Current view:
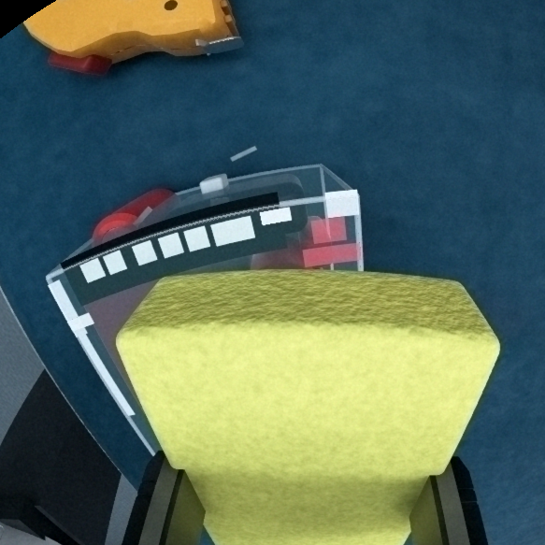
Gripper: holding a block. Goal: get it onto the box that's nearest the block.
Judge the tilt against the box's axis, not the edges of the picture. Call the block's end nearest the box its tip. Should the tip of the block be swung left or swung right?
It should be swung left.
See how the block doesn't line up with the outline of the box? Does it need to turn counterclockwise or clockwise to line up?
counterclockwise
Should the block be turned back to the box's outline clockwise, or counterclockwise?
counterclockwise
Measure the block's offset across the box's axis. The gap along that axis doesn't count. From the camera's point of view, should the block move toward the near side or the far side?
Toward the near side.
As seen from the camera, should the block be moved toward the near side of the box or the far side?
near
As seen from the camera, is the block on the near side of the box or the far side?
far
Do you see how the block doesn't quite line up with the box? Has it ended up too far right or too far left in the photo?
It's ended up too far right.
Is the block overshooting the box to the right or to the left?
right
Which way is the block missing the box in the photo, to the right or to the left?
It's missing it to the right.
